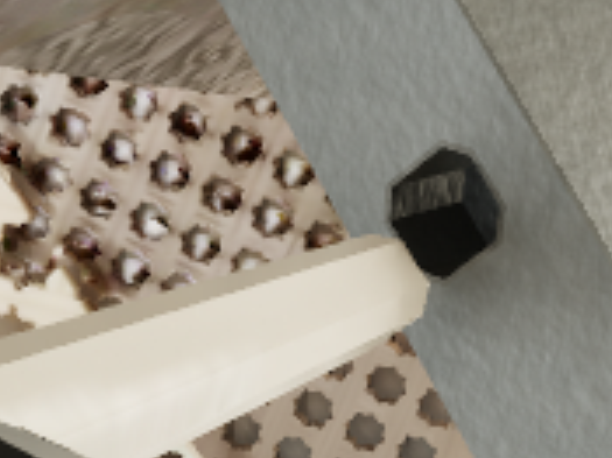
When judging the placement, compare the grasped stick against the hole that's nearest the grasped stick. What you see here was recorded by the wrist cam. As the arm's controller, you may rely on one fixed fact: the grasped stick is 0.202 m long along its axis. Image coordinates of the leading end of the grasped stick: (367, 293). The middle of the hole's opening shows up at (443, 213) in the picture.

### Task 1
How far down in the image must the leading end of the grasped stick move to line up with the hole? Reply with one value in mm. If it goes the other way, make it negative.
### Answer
-5
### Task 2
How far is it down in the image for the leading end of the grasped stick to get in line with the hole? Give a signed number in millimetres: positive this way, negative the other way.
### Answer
-5
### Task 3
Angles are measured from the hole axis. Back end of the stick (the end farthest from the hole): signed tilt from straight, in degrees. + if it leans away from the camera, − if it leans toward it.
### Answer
-26°
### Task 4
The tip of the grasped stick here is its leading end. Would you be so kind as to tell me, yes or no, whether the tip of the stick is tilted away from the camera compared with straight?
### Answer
Yes
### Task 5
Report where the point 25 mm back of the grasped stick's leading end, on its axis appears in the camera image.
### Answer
(293, 322)
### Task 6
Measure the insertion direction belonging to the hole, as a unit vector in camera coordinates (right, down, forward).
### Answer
[0.60, -0.11, 0.79]
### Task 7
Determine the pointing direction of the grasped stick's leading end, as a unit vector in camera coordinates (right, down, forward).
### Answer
[0.21, 0.01, 0.98]
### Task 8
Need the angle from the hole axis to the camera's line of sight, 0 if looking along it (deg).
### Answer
38
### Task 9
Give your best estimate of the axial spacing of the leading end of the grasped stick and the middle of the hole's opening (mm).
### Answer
14
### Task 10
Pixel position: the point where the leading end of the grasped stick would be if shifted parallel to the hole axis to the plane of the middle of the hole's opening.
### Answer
(461, 264)
